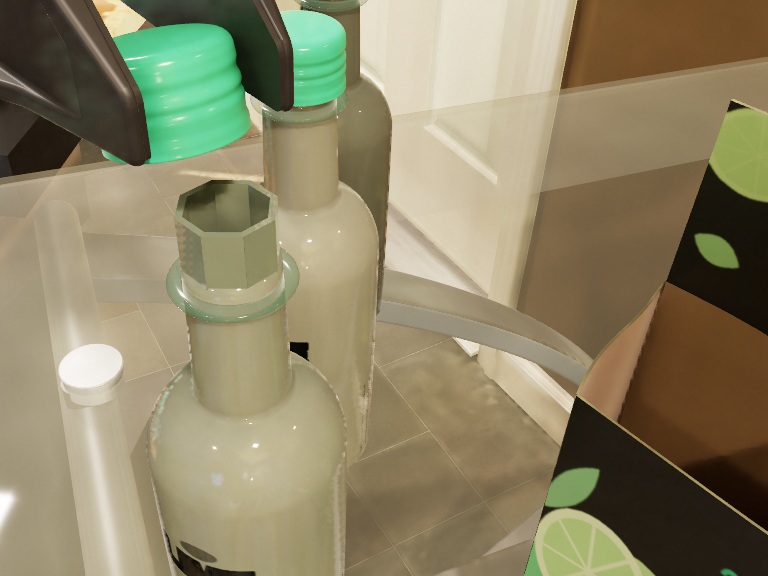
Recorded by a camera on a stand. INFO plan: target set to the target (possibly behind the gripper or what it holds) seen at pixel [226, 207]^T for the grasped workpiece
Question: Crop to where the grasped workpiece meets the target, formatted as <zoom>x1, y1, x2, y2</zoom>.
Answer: <zoom>0, 0, 370, 370</zoom>
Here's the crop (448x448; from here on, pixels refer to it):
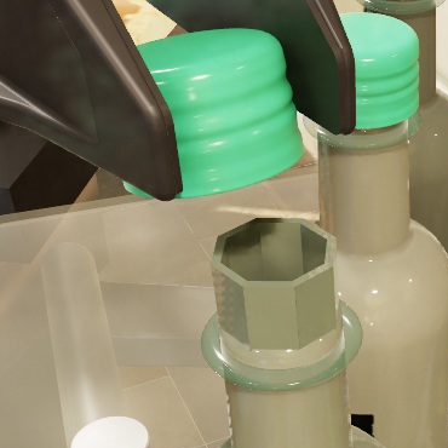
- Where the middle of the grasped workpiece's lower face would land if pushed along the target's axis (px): [229, 271]
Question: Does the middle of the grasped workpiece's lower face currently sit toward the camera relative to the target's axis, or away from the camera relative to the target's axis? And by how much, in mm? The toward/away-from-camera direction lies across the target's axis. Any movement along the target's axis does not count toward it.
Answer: 4.4 mm toward
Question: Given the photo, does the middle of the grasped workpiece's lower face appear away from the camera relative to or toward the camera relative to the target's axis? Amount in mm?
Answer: 4.4 mm toward
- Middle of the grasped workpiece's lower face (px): [215, 166]
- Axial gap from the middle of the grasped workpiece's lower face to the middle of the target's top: 18.4 mm
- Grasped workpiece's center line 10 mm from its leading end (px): [198, 96]
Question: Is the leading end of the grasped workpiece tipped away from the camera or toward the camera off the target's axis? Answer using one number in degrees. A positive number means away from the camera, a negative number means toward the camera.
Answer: -13
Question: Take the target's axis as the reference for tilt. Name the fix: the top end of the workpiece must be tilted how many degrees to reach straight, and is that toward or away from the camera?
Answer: 13 degrees toward the camera
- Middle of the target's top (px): [274, 250]
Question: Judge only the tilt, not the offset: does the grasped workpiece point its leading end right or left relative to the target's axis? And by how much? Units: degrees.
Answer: 7 degrees right
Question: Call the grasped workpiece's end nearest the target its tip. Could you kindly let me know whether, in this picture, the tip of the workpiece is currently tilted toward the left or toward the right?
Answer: The tip is tilted toward the right.
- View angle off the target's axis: 55 degrees
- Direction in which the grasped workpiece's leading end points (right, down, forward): [0.12, 0.86, 0.49]
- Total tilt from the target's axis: 14 degrees
